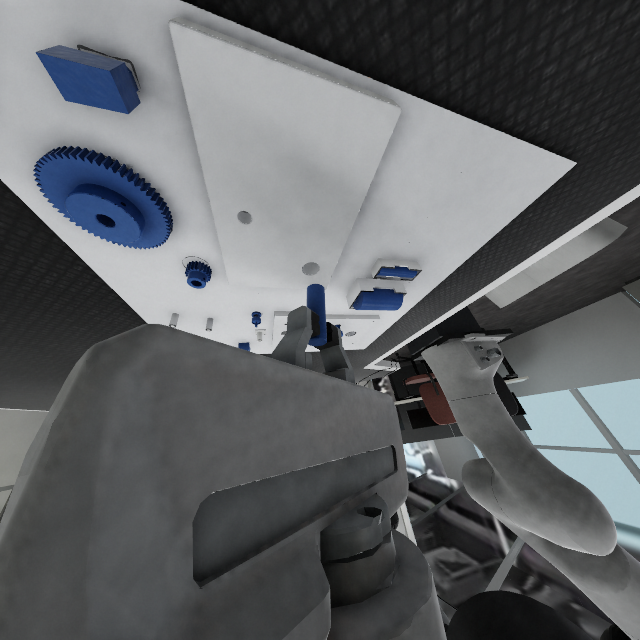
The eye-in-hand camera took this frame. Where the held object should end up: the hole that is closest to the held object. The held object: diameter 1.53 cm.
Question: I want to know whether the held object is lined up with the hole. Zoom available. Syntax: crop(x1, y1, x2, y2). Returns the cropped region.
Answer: crop(220, 200, 390, 370)
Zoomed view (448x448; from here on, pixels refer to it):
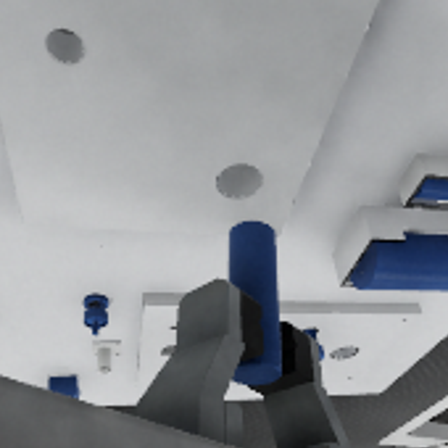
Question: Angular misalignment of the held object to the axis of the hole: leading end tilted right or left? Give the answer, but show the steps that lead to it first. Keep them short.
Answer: Leading end at [252, 235]
30 mm back along its center line: [253, 315]
If it were straight, that would be at [265, 314]
The difference has a component of 12.2 px left
At about 3.4 px/mm, that's 12.2 / 3.4 = 3.6 mm
Its rear end leans asin(3.6 / 30) = 7° that way, so its leading end points right
Answer: right
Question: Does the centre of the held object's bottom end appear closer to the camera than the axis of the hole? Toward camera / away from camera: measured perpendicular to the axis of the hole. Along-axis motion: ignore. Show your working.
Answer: Leading end at [252, 235], hole at [239, 182]
Gap along the axis ≈ 34.9 mm
Pushed straight in, it lands at [239, 158]
Its miss has a component of 23.6 px closer to the camera
Scale that way ≈ 2.03 px/mm
Offset = 23.6 / 2.03 = 11.6 mm
Answer: yes
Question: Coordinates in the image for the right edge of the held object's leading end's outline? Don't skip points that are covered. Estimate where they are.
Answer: [275, 233]
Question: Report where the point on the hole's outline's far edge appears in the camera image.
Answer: [242, 198]
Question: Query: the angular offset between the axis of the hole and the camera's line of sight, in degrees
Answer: 46 deg
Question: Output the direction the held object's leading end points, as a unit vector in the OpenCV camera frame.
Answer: [-0.02, -0.87, 0.50]
